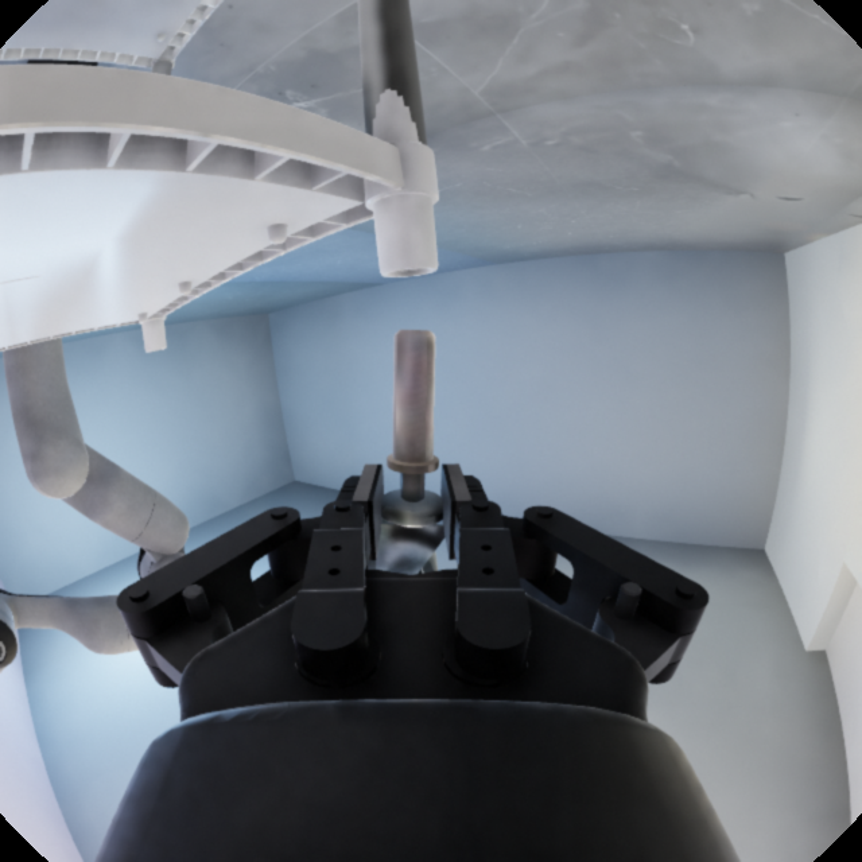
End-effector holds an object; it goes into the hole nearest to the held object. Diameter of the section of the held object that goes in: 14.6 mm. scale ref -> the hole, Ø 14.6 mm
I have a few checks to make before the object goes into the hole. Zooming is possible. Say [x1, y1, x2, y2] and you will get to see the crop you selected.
[270, 200, 570, 500]
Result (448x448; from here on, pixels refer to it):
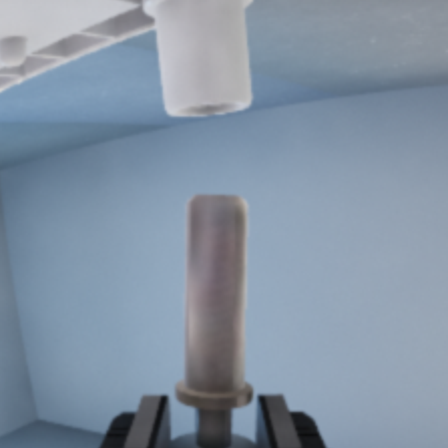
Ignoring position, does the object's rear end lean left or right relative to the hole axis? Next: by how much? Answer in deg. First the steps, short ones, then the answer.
Leading end at (217, 195)
50 mm back along its center line: (210, 399)
If it were straight, that would be at (238, 397)
The difference has a component of 27.2 px left
At about 4.0 px/mm, that's 27.2 / 4.0 = 6.8 mm
Its rear end leans asin(6.8 / 50) = 8° that way, so its leading end points right
Answer: left, 8 degrees
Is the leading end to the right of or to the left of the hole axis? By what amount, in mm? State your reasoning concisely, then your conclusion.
Leading end at (217, 195), hole at (208, 109)
Gap along the axis ≈ 20.4 mm
Pushed straight in, it lands at (208, 110)
Its miss has a component of 0.5 px left
Scale that way ≈ 4.31 px/mm
Offset = 0.5 / 4.31 = 0.1 mm
Answer: left, 0.1 mm
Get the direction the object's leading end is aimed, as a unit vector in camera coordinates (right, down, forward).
[0.04, -0.97, -0.23]
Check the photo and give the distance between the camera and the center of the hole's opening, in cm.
14.0 cm
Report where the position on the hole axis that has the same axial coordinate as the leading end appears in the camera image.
(217, 195)
